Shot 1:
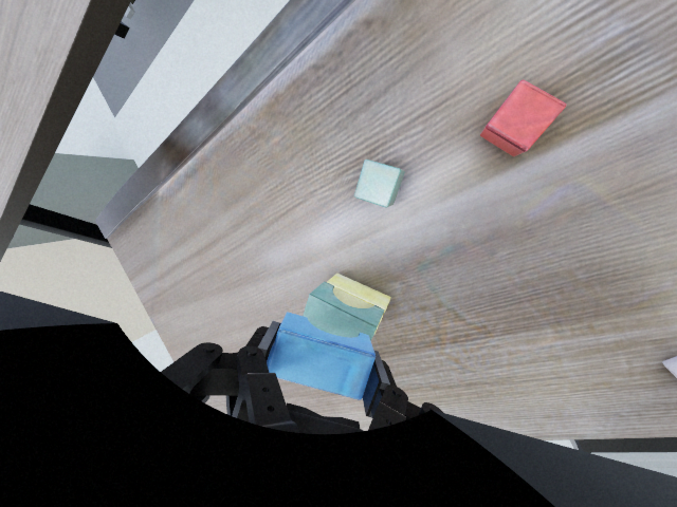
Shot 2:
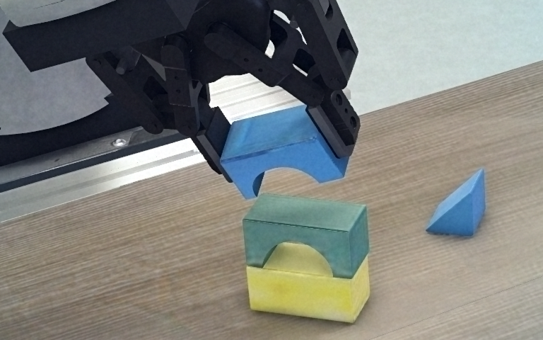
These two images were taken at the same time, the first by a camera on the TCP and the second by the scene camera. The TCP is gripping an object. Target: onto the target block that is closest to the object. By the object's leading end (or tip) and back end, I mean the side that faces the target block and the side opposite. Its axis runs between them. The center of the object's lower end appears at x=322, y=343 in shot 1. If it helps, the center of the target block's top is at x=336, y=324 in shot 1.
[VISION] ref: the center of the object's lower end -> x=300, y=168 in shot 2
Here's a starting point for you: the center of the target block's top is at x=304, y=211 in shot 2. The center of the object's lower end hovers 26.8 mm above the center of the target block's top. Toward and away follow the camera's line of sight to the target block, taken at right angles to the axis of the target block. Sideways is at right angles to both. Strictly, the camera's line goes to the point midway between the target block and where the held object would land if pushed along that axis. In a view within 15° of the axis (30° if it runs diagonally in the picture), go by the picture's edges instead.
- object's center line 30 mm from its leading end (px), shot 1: x=321, y=365
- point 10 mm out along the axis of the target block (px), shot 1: x=331, y=330
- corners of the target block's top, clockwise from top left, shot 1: x=308, y=292, x=377, y=327, x=364, y=356, x=300, y=321
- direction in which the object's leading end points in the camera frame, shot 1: [-0.05, -0.08, 1.00]
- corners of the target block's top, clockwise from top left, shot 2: x=260, y=191, x=367, y=203, x=349, y=232, x=241, y=219
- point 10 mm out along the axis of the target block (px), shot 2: x=303, y=195
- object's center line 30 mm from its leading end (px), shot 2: x=272, y=130
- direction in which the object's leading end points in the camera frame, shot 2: [0.49, 0.66, 0.57]
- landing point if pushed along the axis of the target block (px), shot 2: x=303, y=211
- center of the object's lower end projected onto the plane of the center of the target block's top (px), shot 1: x=336, y=324

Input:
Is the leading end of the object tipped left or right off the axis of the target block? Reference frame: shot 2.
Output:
right

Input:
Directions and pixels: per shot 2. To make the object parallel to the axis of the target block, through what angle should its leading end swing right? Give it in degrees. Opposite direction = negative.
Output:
-25

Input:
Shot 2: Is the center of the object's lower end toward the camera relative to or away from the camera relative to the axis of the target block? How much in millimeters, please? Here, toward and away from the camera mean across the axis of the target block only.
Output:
0 mm

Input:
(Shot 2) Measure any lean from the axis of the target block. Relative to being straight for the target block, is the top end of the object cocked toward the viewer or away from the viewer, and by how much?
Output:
Toward the viewer, 10°
